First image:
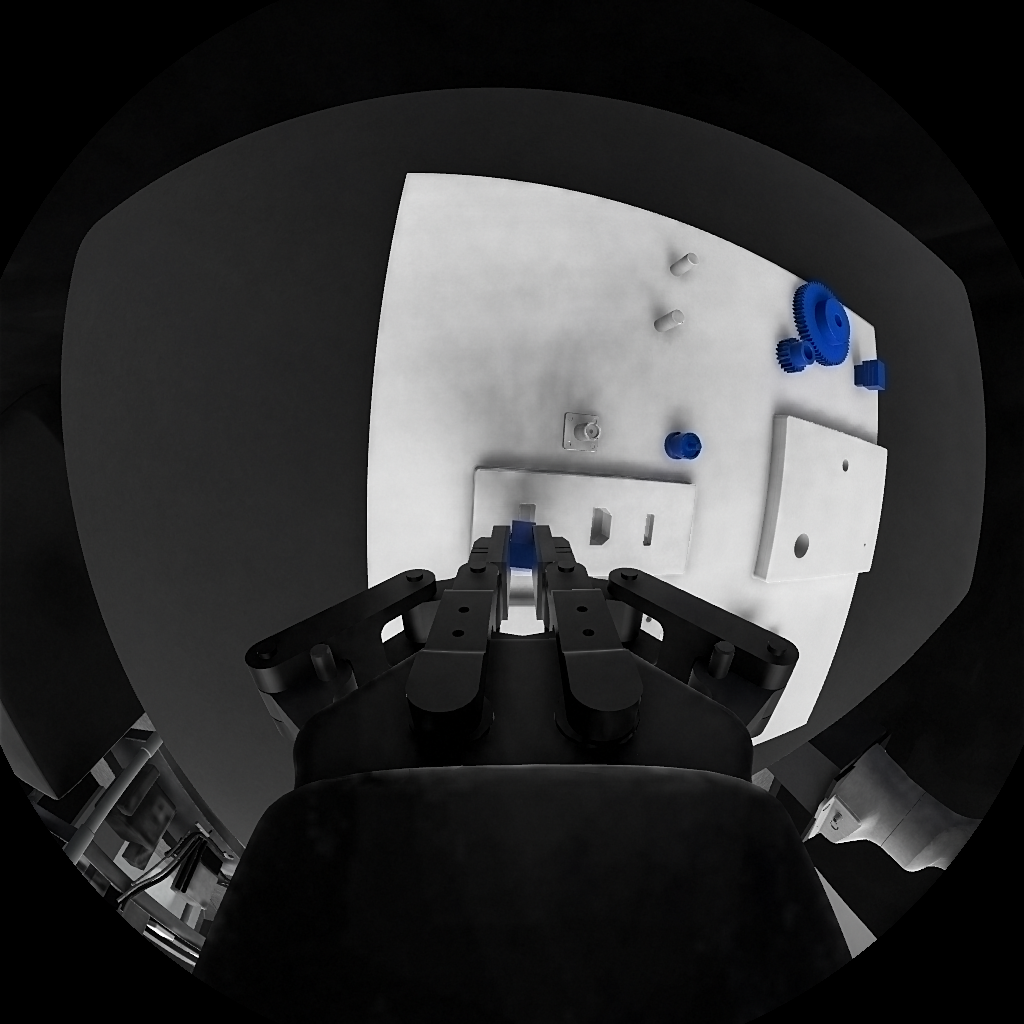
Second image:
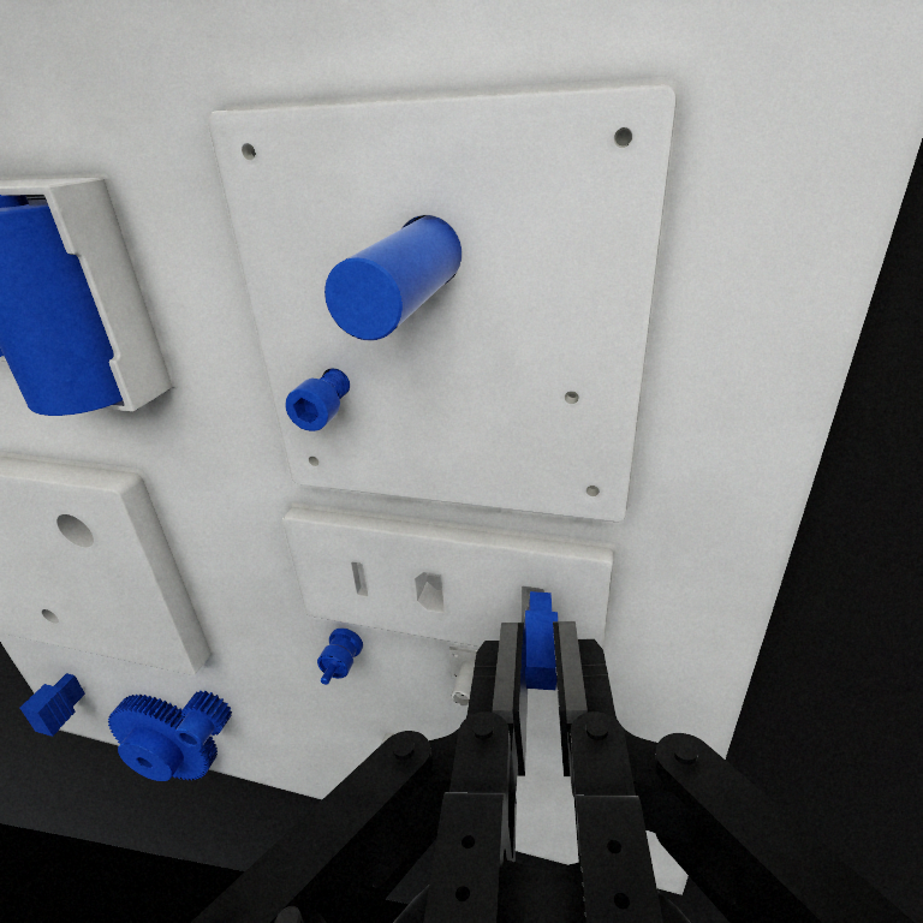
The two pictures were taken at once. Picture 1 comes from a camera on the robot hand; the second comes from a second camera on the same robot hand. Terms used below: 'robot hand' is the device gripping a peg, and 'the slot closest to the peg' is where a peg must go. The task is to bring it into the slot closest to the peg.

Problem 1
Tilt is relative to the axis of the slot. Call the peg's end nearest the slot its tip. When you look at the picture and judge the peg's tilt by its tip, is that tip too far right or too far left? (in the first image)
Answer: The tip is too far right.
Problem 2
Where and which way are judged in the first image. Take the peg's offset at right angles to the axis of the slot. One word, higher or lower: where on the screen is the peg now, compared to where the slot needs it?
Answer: lower
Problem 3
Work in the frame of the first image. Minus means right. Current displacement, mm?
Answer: 3.6 mm
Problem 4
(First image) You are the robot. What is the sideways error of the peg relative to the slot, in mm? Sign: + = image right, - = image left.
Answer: -3.6 mm
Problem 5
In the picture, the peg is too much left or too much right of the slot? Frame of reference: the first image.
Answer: Too much left
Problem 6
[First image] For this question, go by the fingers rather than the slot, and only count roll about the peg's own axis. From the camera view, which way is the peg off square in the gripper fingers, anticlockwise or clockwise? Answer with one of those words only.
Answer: clockwise
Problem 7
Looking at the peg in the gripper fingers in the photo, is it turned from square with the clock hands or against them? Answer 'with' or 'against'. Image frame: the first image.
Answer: with
